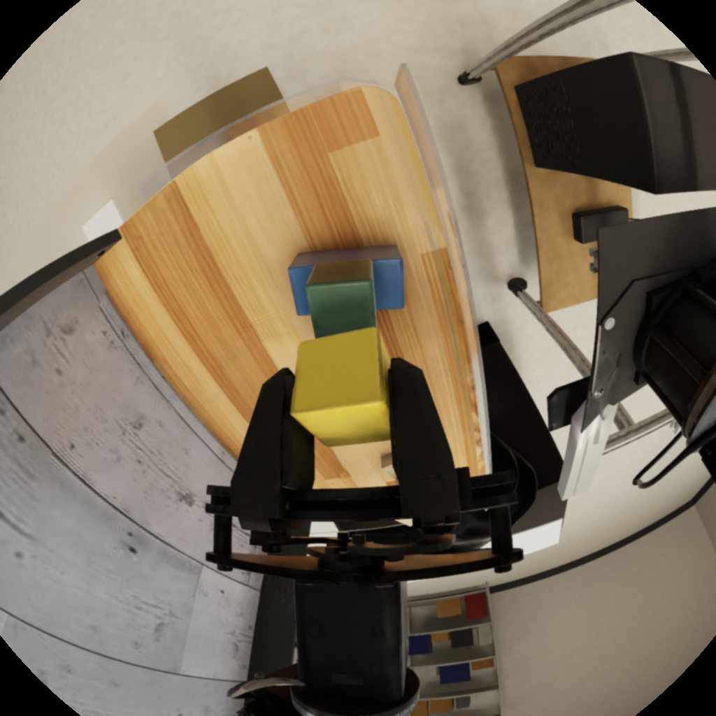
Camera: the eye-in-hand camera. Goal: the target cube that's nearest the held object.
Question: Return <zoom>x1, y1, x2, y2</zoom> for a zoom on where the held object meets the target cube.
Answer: <zoom>240, 290, 470, 520</zoom>
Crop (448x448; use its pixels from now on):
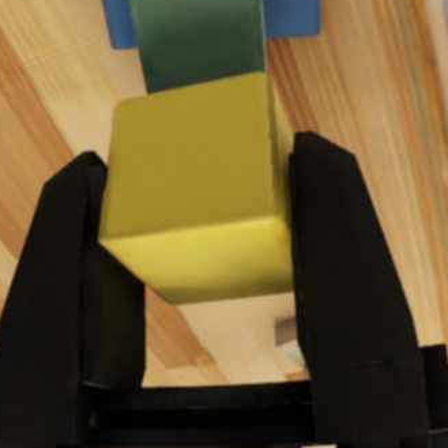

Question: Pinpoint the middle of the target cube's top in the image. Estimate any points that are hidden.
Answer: (199, 46)

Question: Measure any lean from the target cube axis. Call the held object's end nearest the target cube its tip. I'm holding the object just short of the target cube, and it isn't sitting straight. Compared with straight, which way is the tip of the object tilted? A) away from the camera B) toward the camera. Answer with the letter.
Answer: B

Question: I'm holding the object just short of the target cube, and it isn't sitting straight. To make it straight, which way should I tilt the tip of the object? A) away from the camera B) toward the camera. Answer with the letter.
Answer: A

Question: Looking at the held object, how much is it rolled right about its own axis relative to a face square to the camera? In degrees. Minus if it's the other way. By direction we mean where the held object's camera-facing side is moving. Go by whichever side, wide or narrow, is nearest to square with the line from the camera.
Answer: -18.2

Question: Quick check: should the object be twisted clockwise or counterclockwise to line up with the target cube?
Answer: clockwise

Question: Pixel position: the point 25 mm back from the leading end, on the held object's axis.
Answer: (213, 249)

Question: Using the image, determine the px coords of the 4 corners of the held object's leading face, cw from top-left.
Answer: (110, 99), (270, 65), (304, 160), (170, 182)

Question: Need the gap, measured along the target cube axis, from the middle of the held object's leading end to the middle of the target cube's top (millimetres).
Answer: 27.0 mm

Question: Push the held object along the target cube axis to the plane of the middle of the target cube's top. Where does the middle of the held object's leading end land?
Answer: (219, 63)

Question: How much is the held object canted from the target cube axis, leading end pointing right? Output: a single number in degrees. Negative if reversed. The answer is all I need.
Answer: -3.6

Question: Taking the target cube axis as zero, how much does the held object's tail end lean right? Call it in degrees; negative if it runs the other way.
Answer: +3.6

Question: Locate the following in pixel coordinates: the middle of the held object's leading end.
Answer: (214, 131)

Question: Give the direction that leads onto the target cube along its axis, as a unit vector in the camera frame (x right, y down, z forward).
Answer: [0.02, -0.59, 0.81]

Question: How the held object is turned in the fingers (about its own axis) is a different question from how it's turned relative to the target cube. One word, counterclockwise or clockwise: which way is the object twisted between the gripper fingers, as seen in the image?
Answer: counterclockwise

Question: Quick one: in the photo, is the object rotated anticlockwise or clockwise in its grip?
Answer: It's rotated anticlockwise in its grip.

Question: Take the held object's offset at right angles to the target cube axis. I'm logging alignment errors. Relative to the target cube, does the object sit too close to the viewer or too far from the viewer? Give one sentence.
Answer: It sits too far from the viewer.

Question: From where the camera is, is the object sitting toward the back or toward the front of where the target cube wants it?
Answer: back

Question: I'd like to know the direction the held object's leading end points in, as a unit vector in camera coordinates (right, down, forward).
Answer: [-0.01, -0.81, 0.59]
